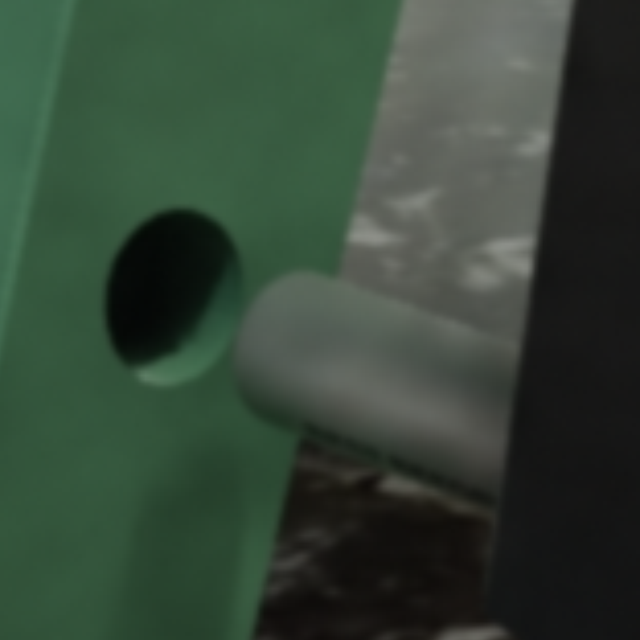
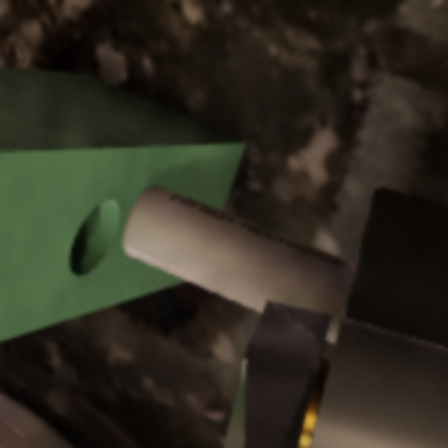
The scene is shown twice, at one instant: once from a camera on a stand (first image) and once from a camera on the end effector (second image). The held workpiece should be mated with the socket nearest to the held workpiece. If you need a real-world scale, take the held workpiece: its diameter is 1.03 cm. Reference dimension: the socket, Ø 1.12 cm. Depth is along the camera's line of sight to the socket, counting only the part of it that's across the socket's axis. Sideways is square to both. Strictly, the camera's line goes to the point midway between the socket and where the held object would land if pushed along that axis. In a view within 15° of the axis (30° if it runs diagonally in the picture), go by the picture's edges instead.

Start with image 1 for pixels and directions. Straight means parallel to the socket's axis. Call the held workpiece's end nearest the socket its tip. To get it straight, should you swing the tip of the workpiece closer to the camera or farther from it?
farther
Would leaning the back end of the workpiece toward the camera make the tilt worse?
No
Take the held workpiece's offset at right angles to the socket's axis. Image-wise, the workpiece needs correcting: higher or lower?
Higher
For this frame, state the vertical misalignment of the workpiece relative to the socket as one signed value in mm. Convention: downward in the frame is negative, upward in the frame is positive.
-0.8 mm
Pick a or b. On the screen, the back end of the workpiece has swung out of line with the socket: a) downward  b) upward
a
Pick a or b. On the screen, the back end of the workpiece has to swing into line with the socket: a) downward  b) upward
b
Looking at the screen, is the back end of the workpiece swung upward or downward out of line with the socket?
downward
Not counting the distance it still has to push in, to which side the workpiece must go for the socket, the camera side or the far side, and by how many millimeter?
To the camera side, 5.0 mm.
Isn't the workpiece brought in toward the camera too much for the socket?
No
